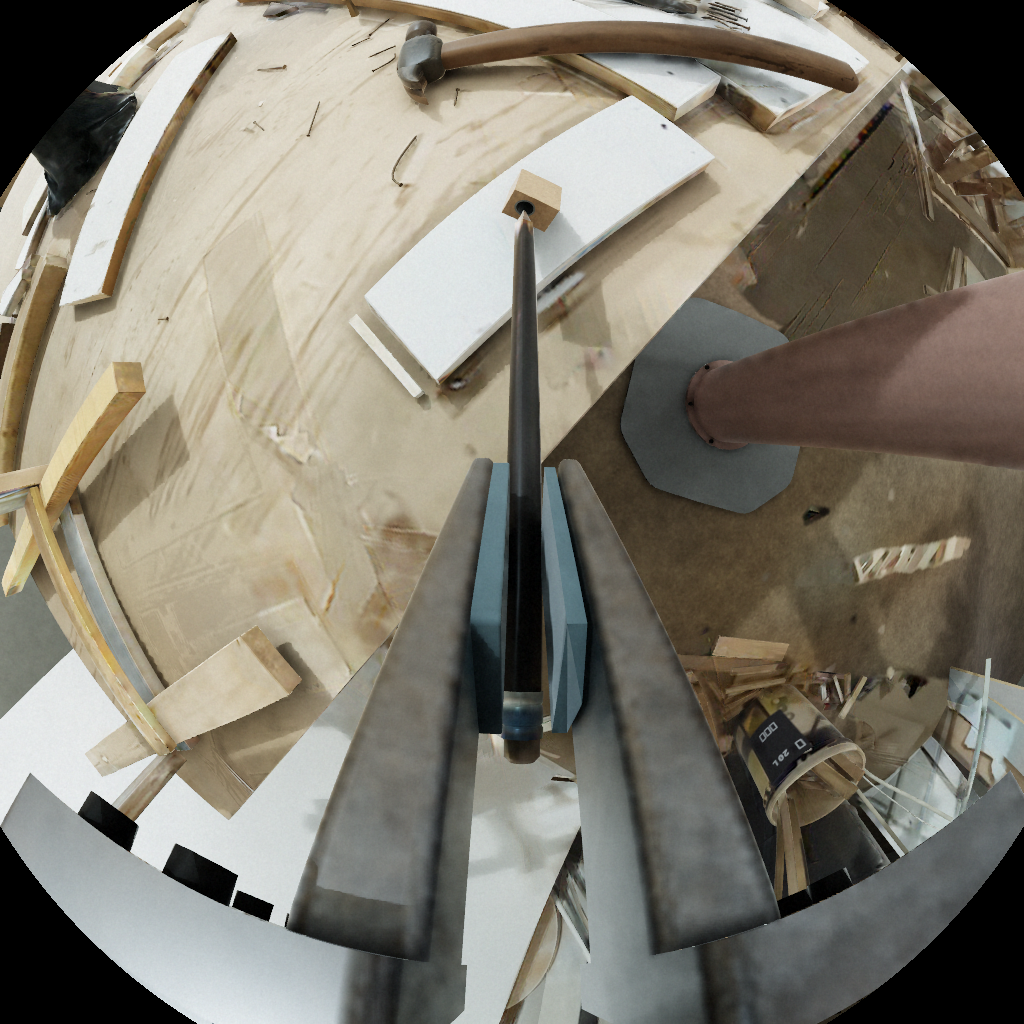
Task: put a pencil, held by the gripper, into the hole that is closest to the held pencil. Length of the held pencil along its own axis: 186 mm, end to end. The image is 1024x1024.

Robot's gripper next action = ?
Swing the pencil's tail end 6° to the left, pivoting on its leading end. Move the pencil 1 mm toward the viewer. Then slide it straight in.

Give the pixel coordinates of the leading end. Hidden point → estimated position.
(524, 210)

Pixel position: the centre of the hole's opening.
(524, 208)

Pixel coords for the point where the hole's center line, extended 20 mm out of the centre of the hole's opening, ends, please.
(519, 228)

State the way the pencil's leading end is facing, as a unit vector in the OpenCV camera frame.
[0.02, -0.92, 0.39]

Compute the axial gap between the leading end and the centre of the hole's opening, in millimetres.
1 mm

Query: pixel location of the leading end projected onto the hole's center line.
(524, 209)

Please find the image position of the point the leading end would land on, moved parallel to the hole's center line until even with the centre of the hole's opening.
(524, 209)

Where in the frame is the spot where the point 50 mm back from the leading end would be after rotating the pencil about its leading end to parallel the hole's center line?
(508, 272)
